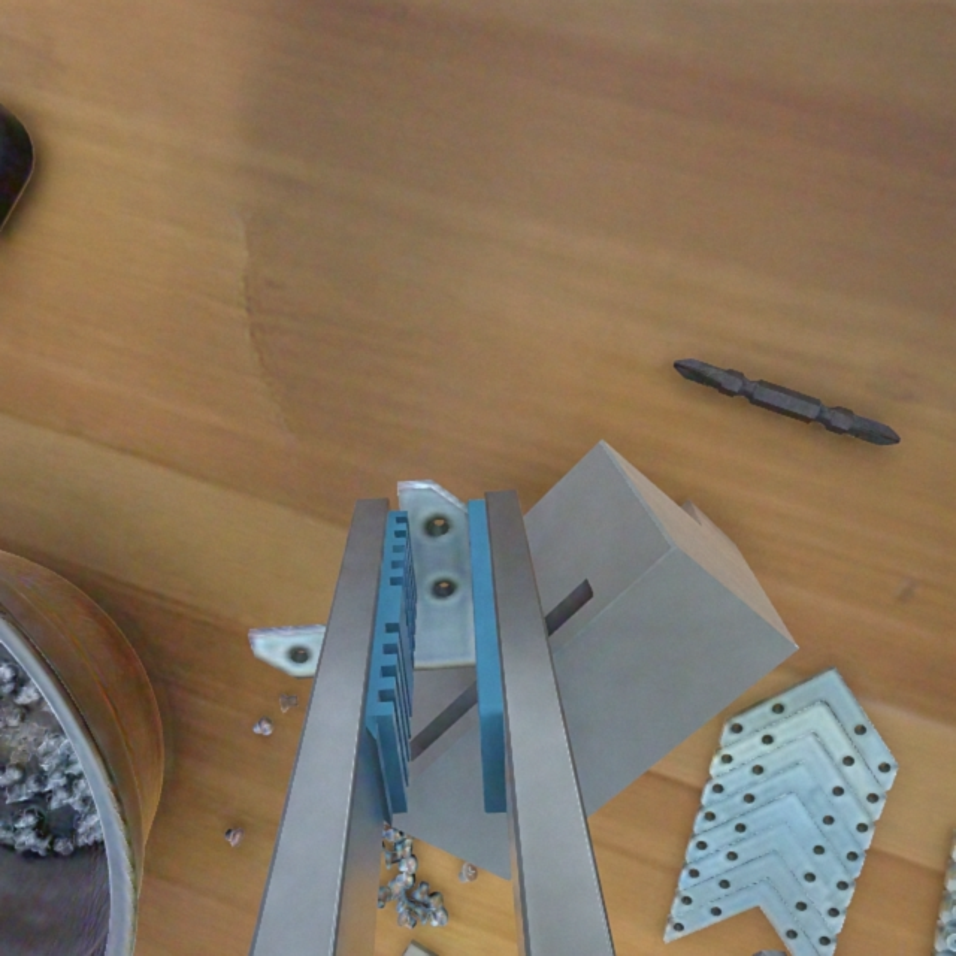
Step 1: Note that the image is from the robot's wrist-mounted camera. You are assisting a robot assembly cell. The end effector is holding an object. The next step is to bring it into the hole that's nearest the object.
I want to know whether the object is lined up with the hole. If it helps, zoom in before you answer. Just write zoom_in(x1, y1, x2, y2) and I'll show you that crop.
zoom_in(310, 490, 720, 900)
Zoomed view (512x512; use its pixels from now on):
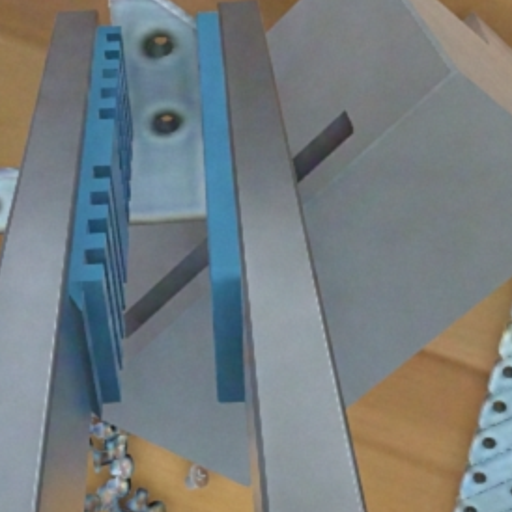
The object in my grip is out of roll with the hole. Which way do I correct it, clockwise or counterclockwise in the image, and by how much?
Counterclockwise, by 7°.
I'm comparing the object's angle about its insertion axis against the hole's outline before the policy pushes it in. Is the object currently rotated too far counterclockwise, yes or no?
No.
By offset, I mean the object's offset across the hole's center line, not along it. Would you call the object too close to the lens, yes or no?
No
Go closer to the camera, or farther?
Closer.
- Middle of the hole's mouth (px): (231, 228)
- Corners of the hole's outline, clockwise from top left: (123, 314), (345, 109), (355, 131), (125, 340)
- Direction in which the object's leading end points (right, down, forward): [0.73, 0.55, 0.40]
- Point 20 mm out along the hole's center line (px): (136, 169)
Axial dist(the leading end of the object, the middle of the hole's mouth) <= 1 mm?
Yes
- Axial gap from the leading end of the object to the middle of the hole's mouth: 0.6 mm
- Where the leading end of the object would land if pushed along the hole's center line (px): (218, 218)
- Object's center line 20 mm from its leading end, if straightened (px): (122, 158)
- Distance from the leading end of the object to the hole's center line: 5.1 mm
